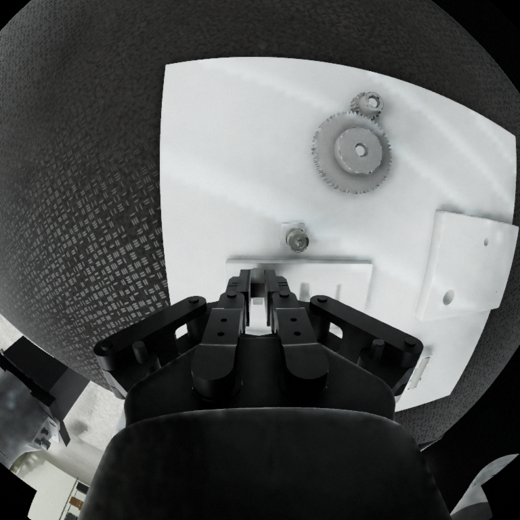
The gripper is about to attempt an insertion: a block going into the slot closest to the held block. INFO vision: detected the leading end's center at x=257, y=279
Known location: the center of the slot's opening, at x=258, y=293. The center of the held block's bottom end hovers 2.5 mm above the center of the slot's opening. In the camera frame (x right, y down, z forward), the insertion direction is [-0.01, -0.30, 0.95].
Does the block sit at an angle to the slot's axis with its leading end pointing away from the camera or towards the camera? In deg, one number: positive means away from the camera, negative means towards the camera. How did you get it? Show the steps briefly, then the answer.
Leading end at x=257, y=279
20 mm back along its center line: x=257, y=287
If it were straight, that would be at x=257, y=291
The difference has a component of 3.4 px towards the camera
At about 1.38 px/mm, that's 3.4 / 1.38 = 2.5 mm
Its back end leans asin(2.5 / 20) = 7° that way, so its leading end points away from the camera
So: 7
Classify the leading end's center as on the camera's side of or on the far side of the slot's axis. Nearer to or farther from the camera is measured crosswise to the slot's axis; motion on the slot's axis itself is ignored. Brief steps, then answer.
Leading end at x=257, y=279, slot at x=258, y=293
Gap along the axis ≈ 2.5 mm
Pushed straight in, it lands at x=257, y=278
Its miss has a component of 14.8 px towards the camera
Scale that way ≈ 1.2 px/mm
Offset = 14.8 / 1.2 = 12.3 mm
So: camera's side
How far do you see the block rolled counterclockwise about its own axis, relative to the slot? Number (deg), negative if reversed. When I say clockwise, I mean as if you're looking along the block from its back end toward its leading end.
1
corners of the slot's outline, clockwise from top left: x=253, y=281, x=263, y=281, x=262, y=304, x=253, y=304
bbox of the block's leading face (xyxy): [252, 267, 262, 291]
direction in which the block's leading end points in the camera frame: [-0.01, -0.18, 0.98]
